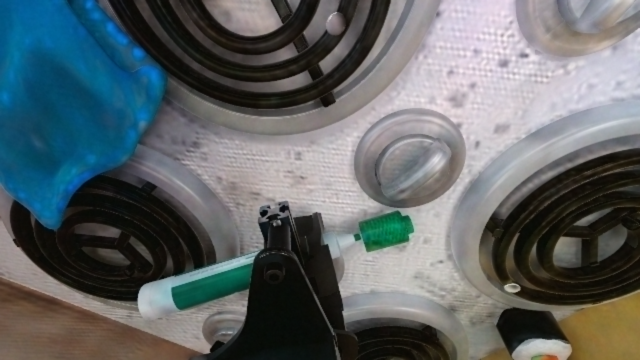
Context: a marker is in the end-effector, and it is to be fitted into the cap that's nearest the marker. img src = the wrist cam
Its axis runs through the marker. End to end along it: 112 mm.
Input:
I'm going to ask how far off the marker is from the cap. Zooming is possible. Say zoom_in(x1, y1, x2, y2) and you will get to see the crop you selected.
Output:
zoom_in(310, 180, 410, 280)
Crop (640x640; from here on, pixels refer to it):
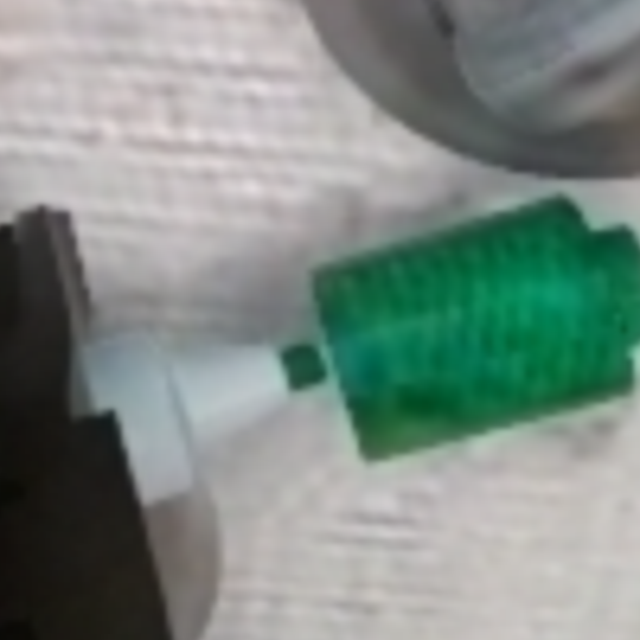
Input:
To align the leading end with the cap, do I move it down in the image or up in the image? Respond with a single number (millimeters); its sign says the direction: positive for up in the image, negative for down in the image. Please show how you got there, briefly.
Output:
Leading end at (320, 360), cap at (334, 365)
Gap along the axis ≈ 0.9 mm
Pushed straight in, it lands at (331, 358)
Its miss has a component of 8.2 px up in the image
Scale that way ≈ 12.09 px/mm
Offset = 8.2 / 12.09 = 0.7 mm
=> -0.7
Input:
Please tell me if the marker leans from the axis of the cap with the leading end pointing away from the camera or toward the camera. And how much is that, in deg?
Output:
away, 11°
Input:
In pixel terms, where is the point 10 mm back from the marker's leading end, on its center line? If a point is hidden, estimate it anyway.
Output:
(208, 395)
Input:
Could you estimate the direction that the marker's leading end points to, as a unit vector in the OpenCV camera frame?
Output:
[0.96, -0.27, 0.10]
